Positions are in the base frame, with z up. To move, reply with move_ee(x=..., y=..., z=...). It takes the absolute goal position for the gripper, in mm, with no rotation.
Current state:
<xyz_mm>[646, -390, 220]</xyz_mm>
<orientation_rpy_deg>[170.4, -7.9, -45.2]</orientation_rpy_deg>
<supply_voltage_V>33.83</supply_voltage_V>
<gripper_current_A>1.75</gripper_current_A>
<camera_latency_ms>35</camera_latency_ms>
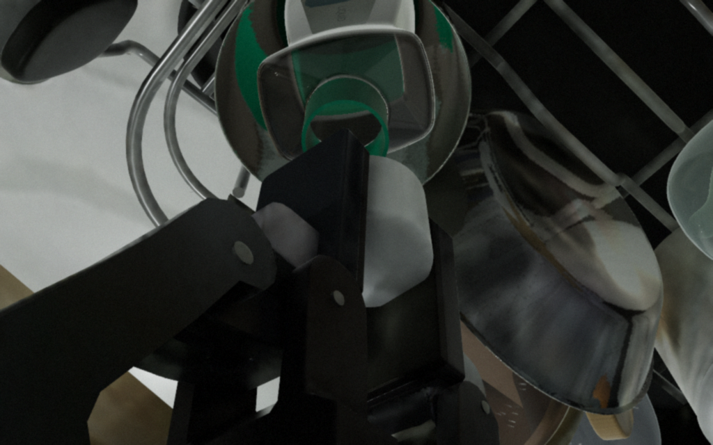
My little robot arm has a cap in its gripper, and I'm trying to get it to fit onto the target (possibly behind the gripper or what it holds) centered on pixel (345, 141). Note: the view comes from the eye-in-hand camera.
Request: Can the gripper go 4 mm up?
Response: move_ee(x=646, y=-390, z=224)
